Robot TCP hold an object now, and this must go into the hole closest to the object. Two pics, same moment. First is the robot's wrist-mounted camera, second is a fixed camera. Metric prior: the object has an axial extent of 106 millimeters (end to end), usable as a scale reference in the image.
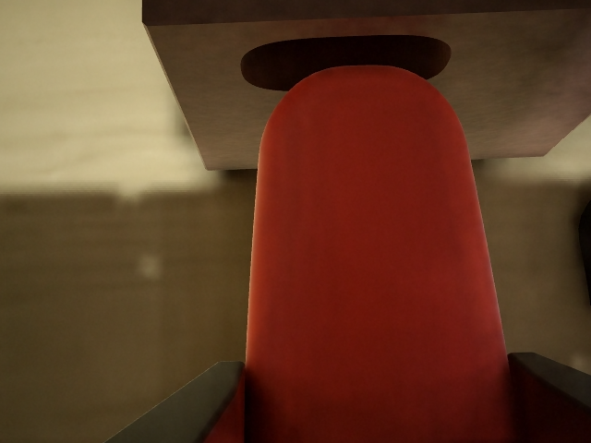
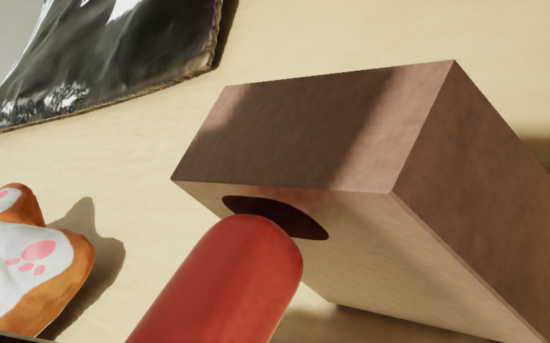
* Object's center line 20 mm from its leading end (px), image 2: (231, 287)
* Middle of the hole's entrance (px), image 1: (344, 65)

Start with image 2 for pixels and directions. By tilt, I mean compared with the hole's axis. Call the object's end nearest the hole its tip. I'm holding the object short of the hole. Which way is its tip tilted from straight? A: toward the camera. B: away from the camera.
B

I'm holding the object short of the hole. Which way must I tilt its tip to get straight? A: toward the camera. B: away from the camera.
A
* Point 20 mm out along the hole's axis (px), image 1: (351, 174)

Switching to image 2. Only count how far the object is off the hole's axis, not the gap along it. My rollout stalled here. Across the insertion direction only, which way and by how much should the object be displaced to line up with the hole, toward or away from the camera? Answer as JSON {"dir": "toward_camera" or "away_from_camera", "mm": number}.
{"dir": "away_from_camera", "mm": 1.9}
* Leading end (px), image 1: (357, 79)
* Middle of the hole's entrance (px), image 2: (273, 217)
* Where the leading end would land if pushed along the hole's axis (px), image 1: (356, 63)
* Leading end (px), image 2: (271, 226)
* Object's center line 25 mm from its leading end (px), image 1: (365, 215)
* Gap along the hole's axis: 2.9 mm
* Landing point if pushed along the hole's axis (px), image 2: (276, 217)
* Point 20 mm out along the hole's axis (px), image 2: (239, 281)
